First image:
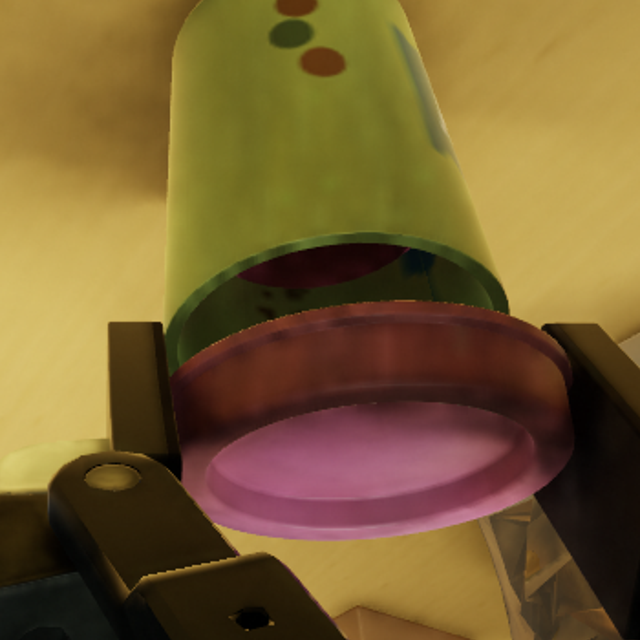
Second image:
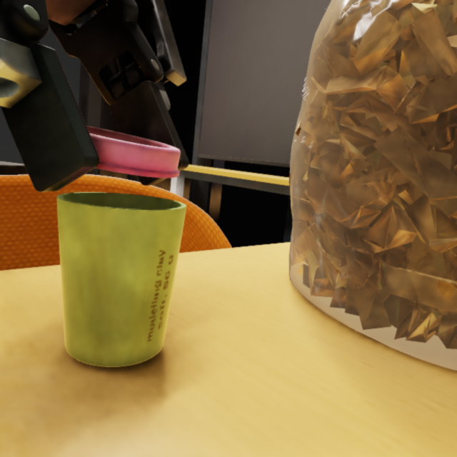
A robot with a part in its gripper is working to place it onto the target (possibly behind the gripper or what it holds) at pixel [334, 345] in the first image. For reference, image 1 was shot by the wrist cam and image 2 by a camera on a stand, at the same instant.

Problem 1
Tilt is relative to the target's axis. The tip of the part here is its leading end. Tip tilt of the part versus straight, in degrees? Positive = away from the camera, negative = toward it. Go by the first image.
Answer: -7.5°
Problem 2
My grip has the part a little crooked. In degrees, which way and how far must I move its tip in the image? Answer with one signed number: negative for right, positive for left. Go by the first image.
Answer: 2.2°
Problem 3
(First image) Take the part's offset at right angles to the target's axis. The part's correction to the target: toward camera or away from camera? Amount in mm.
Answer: Away from camera, 6.5 mm.
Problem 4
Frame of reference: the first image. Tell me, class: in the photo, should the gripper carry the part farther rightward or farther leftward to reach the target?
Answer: It should carry it farther leftward.
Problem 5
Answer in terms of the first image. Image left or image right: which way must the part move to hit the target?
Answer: Image left
